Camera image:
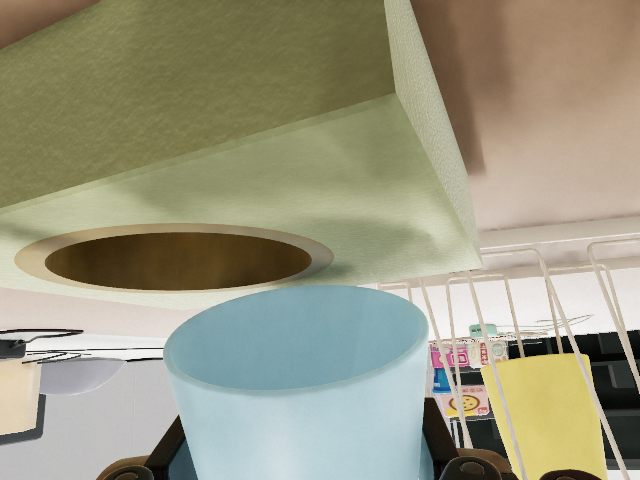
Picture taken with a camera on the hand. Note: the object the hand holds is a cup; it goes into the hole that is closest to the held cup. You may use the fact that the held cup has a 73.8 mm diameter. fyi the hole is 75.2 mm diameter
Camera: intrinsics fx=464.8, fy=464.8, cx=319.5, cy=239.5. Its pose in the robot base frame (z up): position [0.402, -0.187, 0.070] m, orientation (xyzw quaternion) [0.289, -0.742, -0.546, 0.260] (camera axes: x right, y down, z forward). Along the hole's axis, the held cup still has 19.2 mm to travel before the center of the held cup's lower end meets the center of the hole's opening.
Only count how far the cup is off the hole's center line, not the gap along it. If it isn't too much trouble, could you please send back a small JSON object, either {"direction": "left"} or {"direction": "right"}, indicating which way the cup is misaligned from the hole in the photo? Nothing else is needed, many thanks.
{"direction": "right"}
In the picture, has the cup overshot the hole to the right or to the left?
It has overshot to the right.
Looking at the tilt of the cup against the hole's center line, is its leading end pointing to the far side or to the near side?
near side
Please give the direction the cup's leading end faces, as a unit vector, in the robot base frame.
[0.35, -0.30, -0.88]
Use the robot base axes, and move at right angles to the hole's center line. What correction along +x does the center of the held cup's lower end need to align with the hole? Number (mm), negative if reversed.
+20.1
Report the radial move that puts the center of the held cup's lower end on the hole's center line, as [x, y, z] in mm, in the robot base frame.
[20.1, 24.9, 0.0]
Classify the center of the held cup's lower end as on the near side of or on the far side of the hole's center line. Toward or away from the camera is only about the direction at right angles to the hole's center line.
near side
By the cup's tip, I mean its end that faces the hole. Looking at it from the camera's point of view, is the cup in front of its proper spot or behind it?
front
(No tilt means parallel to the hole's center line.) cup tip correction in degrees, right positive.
6
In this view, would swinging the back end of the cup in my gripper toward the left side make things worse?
No
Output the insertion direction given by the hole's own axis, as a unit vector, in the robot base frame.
[0.00, 0.00, -1.00]
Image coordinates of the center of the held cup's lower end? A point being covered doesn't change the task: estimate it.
(296, 324)
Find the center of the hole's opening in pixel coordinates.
(187, 268)
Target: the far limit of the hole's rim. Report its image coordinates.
(198, 290)
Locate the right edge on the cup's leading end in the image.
(419, 305)
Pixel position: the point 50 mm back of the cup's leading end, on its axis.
(312, 476)
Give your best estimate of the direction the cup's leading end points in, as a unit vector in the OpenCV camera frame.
[-0.09, -0.97, -0.21]
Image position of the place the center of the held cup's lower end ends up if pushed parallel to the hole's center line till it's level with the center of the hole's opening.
(292, 259)
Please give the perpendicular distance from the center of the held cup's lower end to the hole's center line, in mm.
32.0 mm
